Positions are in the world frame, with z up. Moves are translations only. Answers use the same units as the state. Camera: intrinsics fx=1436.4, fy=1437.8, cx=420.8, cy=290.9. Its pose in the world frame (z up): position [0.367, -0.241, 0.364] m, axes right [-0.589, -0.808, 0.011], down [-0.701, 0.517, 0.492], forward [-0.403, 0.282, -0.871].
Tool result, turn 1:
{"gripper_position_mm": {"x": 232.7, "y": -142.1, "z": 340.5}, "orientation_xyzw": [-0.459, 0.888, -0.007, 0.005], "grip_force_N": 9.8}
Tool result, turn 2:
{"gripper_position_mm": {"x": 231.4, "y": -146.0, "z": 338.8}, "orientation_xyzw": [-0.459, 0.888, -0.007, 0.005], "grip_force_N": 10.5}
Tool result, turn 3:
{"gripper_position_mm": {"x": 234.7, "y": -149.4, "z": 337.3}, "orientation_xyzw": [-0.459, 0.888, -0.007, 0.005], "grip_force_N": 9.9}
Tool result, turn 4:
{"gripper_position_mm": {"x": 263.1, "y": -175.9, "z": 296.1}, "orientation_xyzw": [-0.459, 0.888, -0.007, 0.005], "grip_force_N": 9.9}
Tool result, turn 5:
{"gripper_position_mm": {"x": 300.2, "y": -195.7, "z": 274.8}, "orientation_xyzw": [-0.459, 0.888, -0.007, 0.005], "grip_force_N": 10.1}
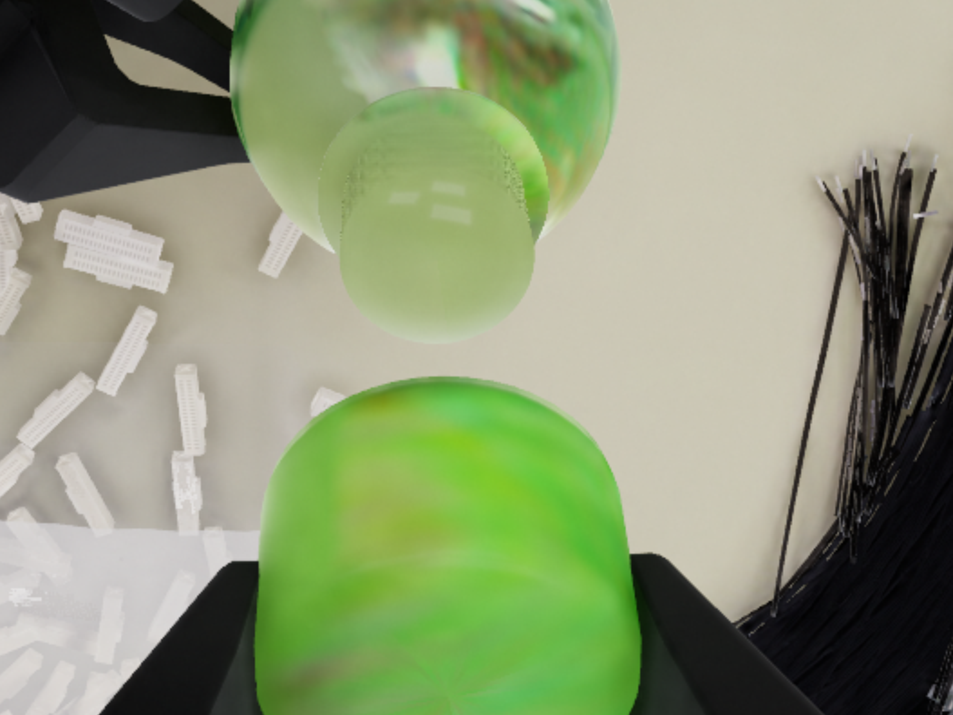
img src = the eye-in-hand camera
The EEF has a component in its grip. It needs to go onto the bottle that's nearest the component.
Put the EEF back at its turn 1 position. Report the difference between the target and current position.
{"x": -67.5, "y": 53.6, "z": 65.7}
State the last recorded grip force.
10.1 N
